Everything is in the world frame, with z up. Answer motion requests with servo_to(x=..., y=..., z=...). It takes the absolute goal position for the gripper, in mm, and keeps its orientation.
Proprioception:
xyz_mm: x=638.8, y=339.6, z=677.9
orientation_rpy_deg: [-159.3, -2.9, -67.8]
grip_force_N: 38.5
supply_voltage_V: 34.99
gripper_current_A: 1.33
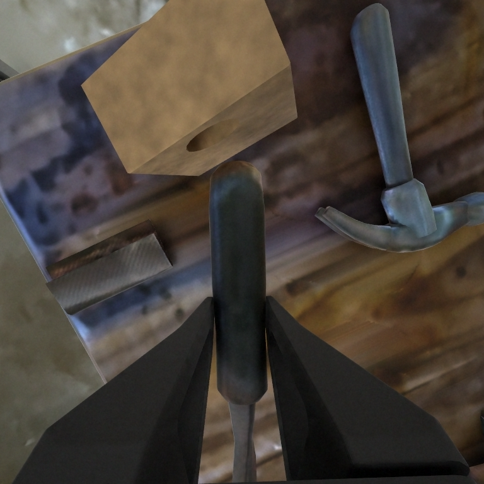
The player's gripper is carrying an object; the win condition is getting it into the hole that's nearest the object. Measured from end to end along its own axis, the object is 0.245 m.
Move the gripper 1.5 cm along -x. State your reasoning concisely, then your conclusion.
Now at x=638.8, y=339.6, z=677.9
Move by x=-15.0, y=0.0, z=0.0
x: 638.8 - 15.0 = 623.8
y: 339.6 + 0.0 = 339.6
z: 677.9 + 0.0 = 677.9
Answer: servo_to(x=623.8, y=339.6, z=677.9)
